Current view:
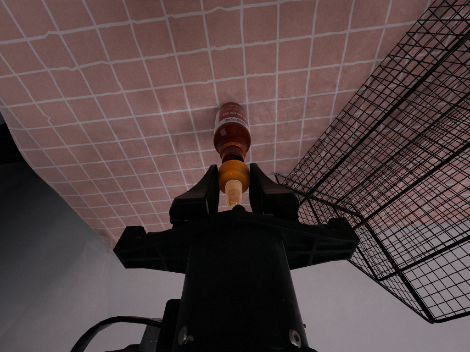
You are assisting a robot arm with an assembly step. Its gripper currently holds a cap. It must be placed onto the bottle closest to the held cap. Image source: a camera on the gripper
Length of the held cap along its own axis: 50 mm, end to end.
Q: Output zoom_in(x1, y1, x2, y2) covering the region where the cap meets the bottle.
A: zoom_in(190, 130, 290, 230)
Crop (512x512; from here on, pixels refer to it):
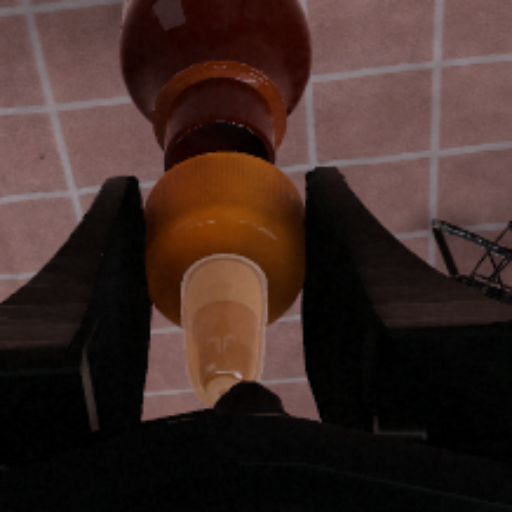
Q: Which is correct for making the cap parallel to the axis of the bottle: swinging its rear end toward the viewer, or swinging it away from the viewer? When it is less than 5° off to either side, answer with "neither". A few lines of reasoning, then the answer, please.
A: If it were straight, the cap would be seen about 37° from end-on
It's seen about 34° from end-on
Its rear end leans 37 - 34 = 3° toward the viewer, so its leading end points away from the viewer
So: neither
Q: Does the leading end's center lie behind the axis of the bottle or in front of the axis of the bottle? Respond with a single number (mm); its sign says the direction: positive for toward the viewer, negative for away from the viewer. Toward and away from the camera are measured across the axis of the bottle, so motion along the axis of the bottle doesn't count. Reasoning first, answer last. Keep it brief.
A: Leading end at [224, 220], bottle at [219, 164]
Gap along the axis ≈ 24.4 mm
Pushed straight on, it lands at [221, 153]
Its miss has a component of 10.7 px toward the viewer
Scale that way ≈ 3.84 px/mm
Offset = 10.7 / 3.84 = 2.8 mm
So: 2.8
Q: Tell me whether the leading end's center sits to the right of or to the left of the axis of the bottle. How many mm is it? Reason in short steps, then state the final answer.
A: Leading end at [224, 220], bottle at [219, 164]
Gap along the axis ≈ 24.4 mm
Pushed straight on, it lands at [221, 153]
Its miss has a component of 1.9 px to the right
Scale that way ≈ 4.57 px/mm
Offset = 1.9 / 4.57 = 0.4 mm
So: right, 0.4 mm
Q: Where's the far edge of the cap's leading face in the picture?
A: [226, 284]
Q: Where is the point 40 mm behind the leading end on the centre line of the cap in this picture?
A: [229, 356]
